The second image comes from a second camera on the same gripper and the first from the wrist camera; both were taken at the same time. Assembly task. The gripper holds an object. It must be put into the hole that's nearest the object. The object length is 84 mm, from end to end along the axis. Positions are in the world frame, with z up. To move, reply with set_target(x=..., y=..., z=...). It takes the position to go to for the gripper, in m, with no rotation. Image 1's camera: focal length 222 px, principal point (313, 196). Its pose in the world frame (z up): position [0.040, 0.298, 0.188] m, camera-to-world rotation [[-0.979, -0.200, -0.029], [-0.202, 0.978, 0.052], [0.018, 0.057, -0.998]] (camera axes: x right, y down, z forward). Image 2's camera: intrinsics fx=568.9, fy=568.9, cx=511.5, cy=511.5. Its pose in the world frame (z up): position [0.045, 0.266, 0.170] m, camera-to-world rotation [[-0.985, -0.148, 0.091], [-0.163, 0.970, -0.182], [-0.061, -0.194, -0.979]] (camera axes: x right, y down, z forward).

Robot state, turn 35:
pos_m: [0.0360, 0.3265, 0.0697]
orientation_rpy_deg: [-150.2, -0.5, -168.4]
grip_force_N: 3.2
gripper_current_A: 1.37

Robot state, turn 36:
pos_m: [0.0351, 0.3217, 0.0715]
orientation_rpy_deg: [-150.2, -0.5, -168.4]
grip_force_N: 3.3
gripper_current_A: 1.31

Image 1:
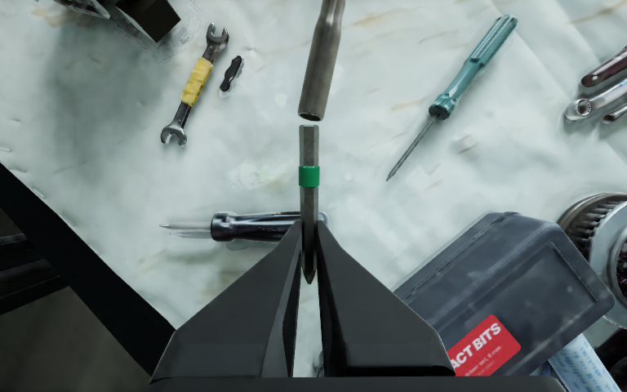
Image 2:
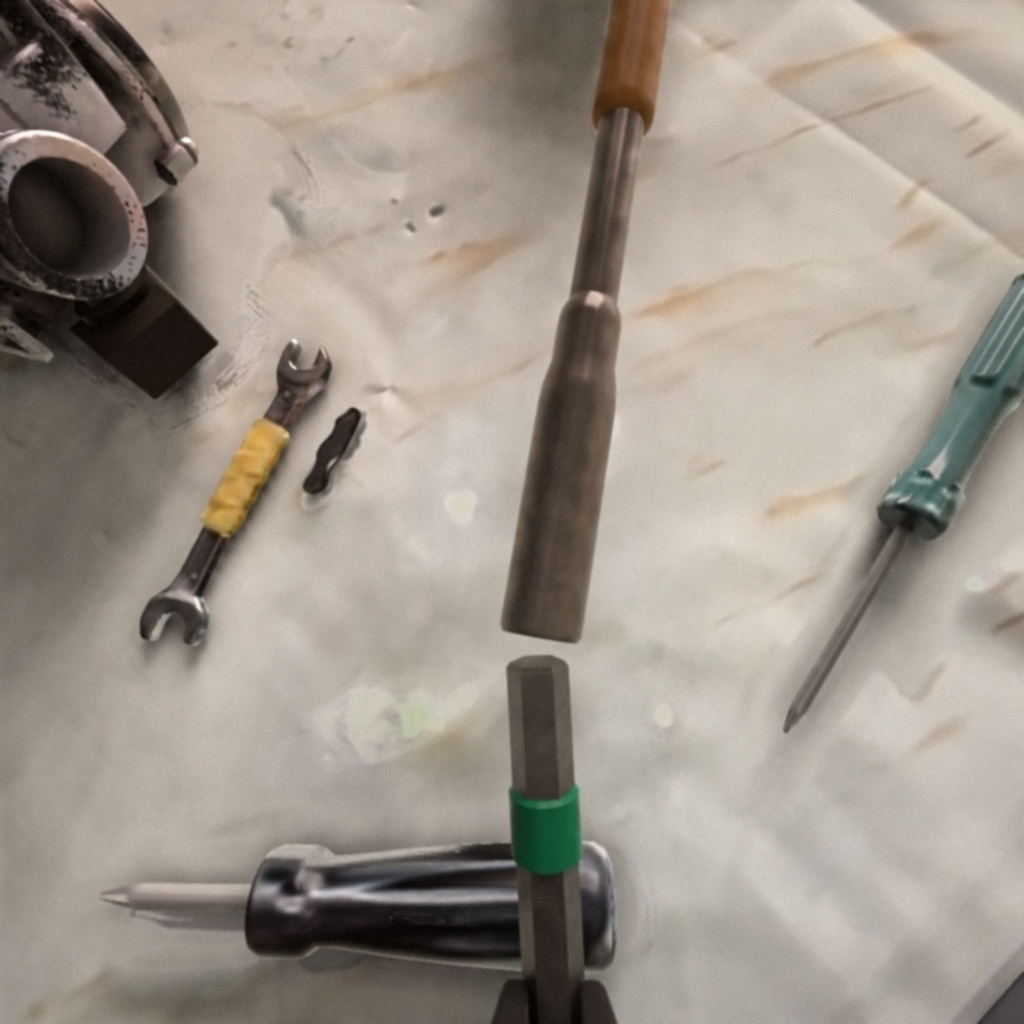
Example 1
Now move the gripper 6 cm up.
set_target(x=0.0351, y=0.3217, z=0.1315)
